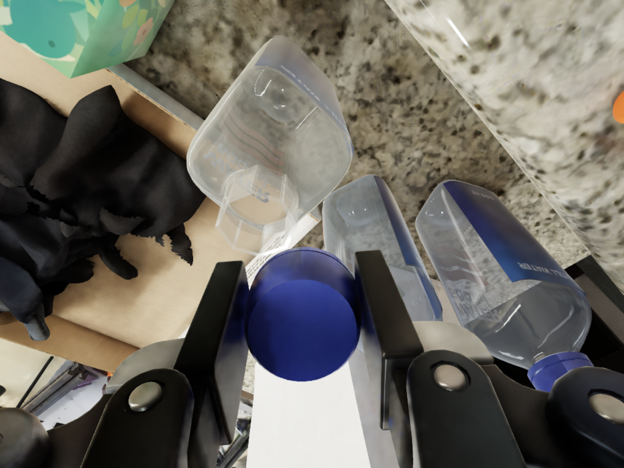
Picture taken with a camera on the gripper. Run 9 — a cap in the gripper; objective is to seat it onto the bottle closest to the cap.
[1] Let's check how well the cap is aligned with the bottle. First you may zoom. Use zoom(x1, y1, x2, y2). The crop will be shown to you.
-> zoom(100, 90, 440, 430)
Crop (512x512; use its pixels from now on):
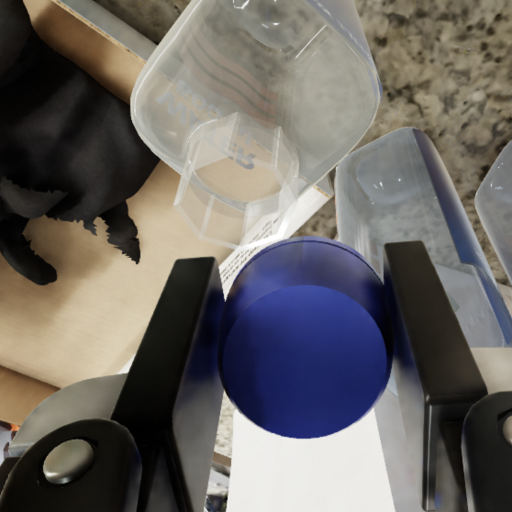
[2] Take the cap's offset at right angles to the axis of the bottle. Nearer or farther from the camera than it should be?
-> farther
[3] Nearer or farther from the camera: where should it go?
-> nearer
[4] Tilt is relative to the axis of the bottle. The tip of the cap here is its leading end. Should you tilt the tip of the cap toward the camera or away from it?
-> toward
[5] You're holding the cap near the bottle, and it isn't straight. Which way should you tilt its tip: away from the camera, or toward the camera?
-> toward
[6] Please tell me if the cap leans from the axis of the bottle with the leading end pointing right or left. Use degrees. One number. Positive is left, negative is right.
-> -4
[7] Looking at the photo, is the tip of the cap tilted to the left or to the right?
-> To the right.
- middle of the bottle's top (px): (235, 204)
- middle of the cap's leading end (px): (307, 314)
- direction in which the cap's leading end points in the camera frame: [0.00, -0.16, 0.99]
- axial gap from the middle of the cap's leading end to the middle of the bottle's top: 19.3 mm
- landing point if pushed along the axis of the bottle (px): (307, 249)
